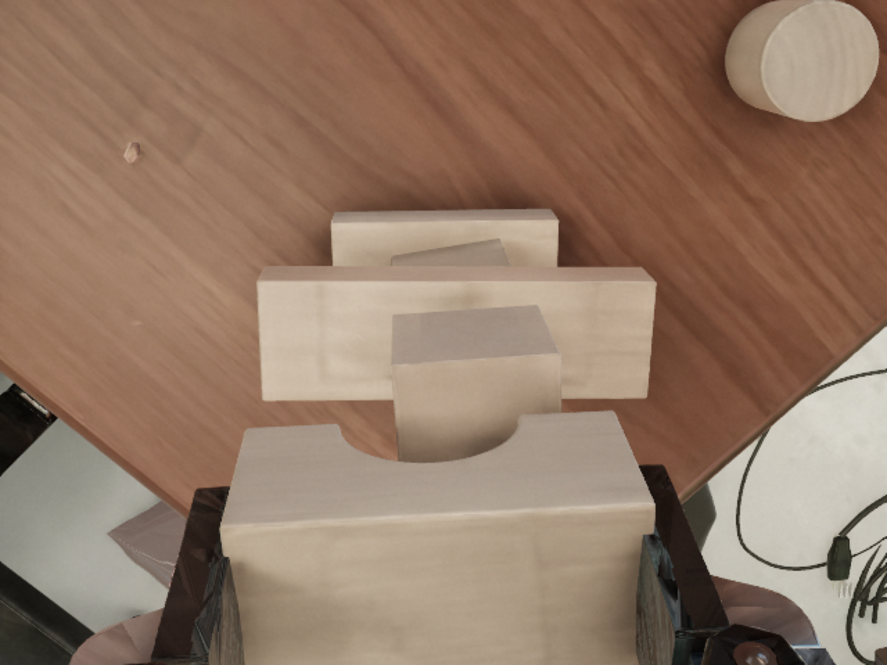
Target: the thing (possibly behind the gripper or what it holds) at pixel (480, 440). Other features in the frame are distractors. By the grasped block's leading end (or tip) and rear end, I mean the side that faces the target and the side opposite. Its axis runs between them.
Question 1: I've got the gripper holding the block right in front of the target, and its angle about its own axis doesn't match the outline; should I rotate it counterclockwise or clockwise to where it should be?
Rotate it 1.6° counterclockwise.
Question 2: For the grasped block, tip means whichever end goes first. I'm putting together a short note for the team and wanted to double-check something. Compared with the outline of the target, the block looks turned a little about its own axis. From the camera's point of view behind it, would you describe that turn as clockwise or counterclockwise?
Clockwise
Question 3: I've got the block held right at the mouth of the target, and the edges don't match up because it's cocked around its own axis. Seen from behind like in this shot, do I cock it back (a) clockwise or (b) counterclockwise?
b
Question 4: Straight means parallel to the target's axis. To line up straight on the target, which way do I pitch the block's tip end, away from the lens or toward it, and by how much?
Away from the lens, 5.9°
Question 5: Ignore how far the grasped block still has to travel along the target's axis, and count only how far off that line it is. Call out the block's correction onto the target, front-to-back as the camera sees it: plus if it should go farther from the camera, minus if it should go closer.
-5.9 mm
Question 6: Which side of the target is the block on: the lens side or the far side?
the far side
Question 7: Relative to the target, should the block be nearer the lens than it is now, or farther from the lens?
Nearer
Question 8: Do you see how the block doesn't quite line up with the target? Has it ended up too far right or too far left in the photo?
It's ended up too far left.
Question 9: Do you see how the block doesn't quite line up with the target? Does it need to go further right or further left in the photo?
It needs to go further right.
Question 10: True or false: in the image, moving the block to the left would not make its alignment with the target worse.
False
